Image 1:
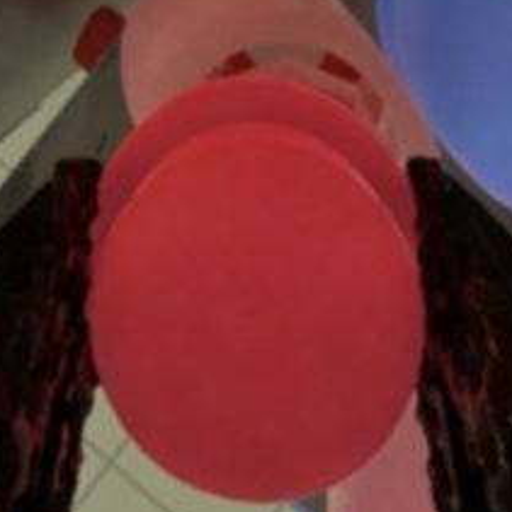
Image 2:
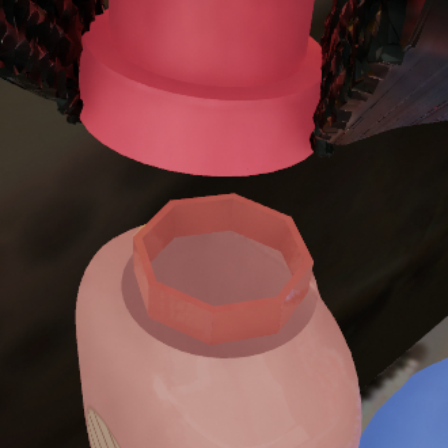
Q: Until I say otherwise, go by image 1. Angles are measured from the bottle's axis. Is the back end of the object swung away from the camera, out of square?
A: No
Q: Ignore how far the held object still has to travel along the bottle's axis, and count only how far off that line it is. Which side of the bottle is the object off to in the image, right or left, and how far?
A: Left, 4.6 mm
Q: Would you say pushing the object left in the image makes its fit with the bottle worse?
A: Yes
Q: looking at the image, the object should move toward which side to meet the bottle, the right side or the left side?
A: the right side
